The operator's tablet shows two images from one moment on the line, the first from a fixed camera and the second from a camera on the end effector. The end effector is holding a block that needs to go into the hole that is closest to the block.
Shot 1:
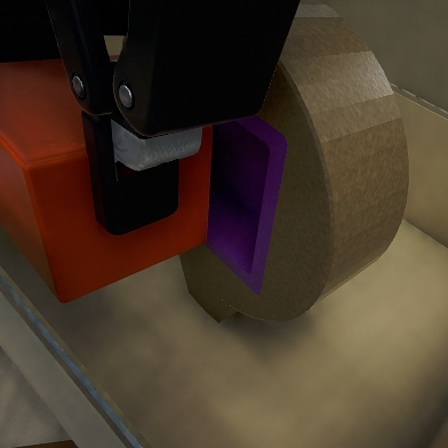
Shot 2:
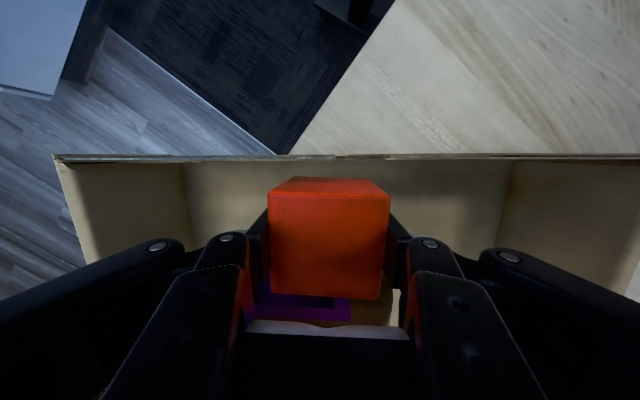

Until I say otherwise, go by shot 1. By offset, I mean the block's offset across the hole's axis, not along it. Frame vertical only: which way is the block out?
Toward the top

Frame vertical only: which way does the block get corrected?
Toward the bottom

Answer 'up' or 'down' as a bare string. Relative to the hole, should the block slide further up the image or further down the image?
down

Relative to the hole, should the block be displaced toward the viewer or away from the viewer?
Toward the viewer

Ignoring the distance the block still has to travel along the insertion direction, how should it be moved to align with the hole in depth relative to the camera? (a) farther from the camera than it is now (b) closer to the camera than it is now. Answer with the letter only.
b
